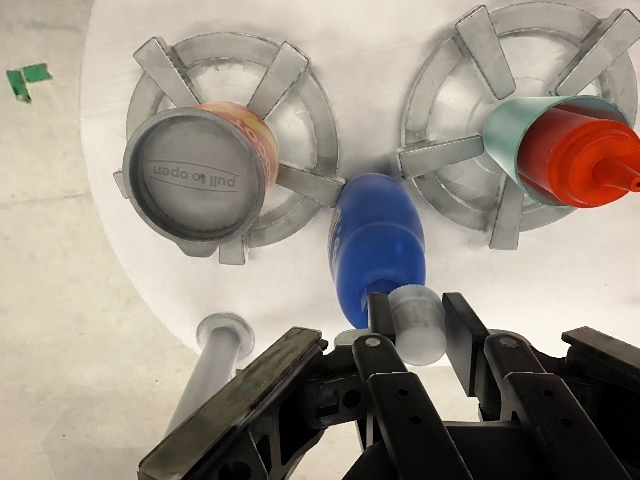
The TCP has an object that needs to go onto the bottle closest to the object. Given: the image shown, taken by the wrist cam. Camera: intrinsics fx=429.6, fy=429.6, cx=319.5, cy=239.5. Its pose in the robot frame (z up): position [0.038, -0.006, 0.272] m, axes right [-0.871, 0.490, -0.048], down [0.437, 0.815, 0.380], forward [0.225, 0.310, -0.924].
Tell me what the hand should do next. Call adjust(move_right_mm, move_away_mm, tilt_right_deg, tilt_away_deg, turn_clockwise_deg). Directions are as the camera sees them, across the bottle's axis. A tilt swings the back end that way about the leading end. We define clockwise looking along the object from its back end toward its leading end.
adjust(-10.4, 1.1, 0, 0, 0)

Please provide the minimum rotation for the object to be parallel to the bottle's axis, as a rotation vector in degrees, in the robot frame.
[0, 0, 0]

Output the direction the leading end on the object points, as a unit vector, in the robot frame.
[0.00, 0.00, -1.00]

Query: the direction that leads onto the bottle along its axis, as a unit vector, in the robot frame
[0.00, 0.00, -1.00]

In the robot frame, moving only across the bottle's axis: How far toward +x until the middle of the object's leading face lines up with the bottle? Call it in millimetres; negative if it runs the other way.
+10

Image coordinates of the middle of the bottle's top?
[385, 311]

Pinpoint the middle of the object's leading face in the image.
[411, 310]

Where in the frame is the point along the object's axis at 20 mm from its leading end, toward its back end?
[419, 340]

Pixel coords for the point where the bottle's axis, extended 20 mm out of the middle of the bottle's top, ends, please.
[390, 339]

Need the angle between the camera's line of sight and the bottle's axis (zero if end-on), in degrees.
32.1 deg

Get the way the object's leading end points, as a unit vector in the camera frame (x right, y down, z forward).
[0.05, -0.38, 0.92]

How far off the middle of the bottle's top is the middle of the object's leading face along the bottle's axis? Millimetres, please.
5 mm

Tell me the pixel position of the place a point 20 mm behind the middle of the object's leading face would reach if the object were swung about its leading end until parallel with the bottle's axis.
[419, 340]

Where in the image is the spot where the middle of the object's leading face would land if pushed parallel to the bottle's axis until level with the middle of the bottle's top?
[409, 304]

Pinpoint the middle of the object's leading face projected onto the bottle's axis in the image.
[386, 317]
